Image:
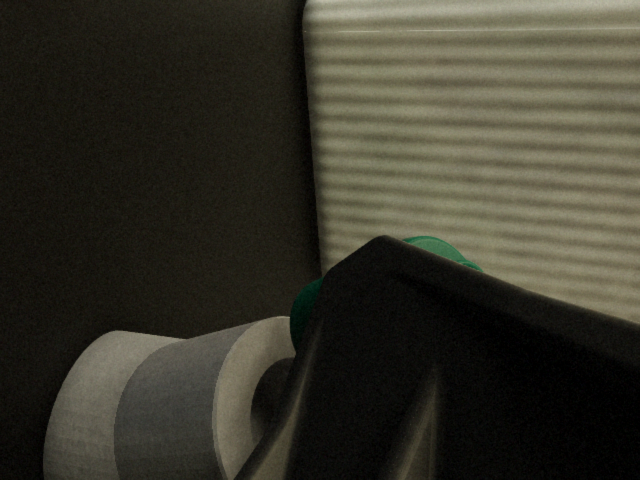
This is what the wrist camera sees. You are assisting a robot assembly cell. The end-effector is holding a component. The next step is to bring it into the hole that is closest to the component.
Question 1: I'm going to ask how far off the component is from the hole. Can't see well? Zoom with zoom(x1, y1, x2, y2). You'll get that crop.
zoom(90, 90, 480, 480)
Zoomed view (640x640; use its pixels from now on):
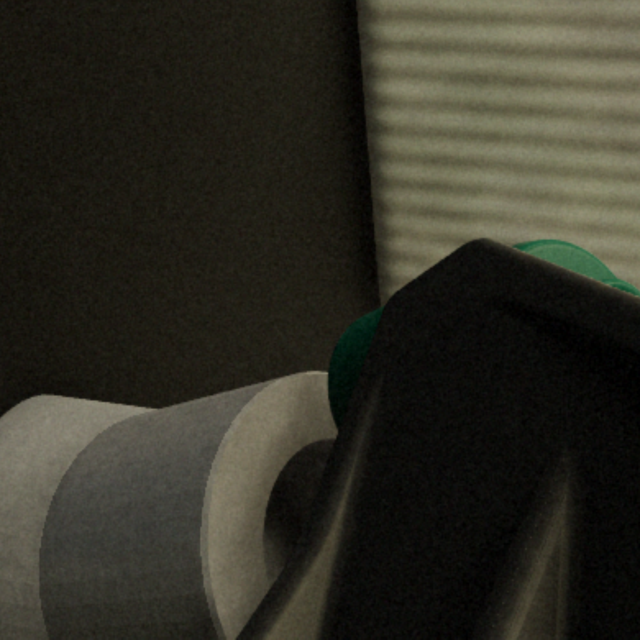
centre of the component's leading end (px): x=396, y=394
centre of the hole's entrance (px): x=341, y=545
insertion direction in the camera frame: [-0.75, 0.25, 0.62]
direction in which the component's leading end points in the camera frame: [-0.59, 0.28, 0.76]
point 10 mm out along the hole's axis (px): x=416, y=536

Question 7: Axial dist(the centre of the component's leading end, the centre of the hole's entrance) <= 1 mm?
no
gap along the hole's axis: 10.5 mm
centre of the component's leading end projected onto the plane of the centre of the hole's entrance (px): x=320, y=411

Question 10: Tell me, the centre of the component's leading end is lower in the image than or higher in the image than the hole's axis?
higher

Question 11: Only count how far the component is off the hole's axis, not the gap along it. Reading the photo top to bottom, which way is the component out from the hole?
Toward the top

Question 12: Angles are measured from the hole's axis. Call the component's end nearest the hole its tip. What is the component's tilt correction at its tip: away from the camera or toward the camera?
The tip needs 12° toward the camera.

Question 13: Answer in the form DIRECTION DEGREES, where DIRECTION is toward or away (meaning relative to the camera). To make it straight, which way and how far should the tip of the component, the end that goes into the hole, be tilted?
toward 12
